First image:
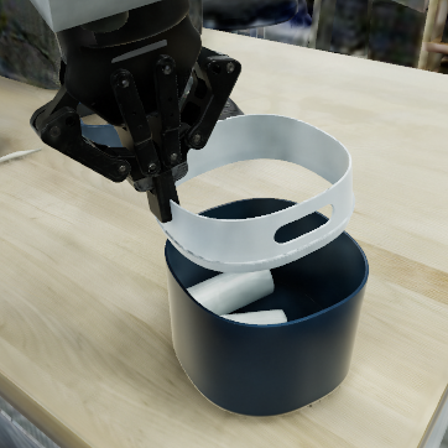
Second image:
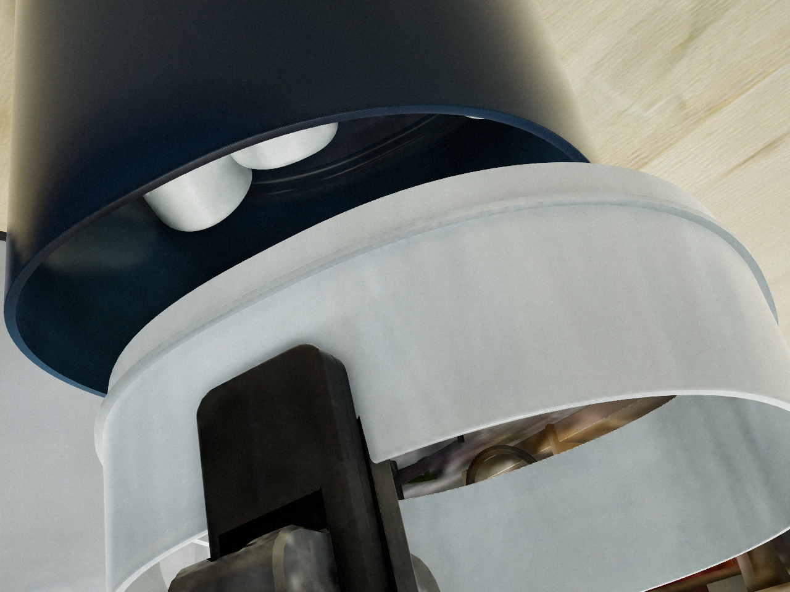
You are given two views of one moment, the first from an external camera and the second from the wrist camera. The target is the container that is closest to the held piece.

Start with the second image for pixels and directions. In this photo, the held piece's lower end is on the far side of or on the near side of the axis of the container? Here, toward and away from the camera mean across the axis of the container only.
Near side

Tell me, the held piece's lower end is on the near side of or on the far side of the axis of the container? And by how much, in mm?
Near side, 6.5 mm

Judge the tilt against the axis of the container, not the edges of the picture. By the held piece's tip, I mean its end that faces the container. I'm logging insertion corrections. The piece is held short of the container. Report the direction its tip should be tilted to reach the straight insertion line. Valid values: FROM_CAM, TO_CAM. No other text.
TO_CAM

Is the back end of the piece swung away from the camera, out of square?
No

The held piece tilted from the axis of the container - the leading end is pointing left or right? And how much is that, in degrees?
0 degrees
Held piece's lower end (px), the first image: (250, 208)
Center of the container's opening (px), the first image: (263, 252)
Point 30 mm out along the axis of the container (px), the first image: (264, 218)
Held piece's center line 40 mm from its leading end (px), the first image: (246, 160)
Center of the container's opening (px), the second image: (339, 310)
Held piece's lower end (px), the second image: (443, 382)
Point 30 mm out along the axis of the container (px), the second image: (362, 428)
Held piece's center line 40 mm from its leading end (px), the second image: (488, 564)
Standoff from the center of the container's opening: 25.9 mm
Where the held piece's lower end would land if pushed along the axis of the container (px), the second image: (418, 280)
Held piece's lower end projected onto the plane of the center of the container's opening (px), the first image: (249, 236)
